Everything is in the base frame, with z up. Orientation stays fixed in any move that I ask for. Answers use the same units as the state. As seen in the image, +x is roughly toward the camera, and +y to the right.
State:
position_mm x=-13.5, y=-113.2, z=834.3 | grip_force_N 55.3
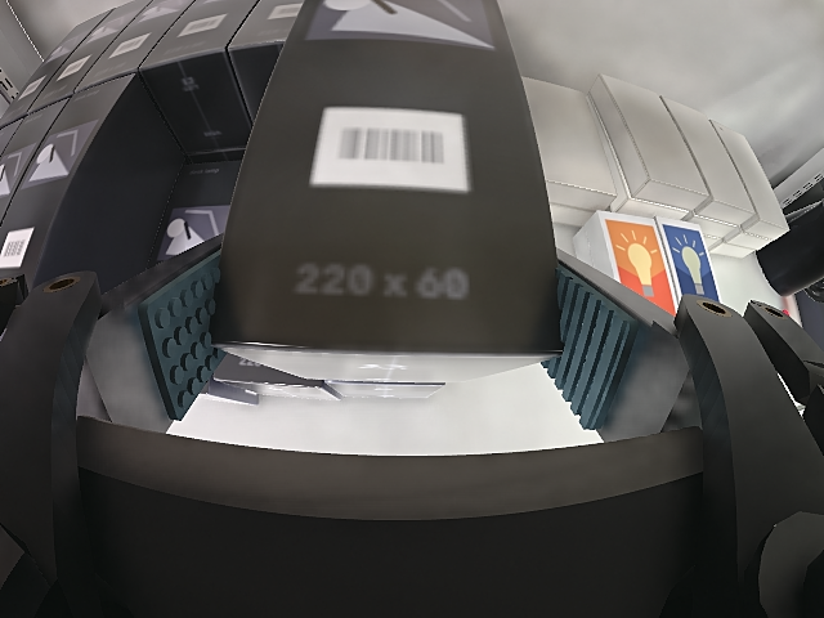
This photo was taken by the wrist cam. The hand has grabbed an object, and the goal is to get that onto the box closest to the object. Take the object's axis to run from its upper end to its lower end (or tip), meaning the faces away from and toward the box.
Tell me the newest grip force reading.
55.3 N

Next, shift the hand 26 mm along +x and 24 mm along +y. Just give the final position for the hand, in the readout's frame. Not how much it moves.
x=12.5, y=-89.2, z=834.3

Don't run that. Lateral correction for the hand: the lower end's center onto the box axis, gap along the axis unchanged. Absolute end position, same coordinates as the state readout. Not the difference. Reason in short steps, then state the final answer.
Now at x=-13.5, y=-113.2, z=834.3
Move by x=-4.6, y=0.7, z=0.0
x: -13.5 - 4.6 = -18.1
y: -113.2 + 0.7 = -112.5
z: 834.3 + 0.0 = 834.3
=> x=-18.1, y=-112.5, z=834.3
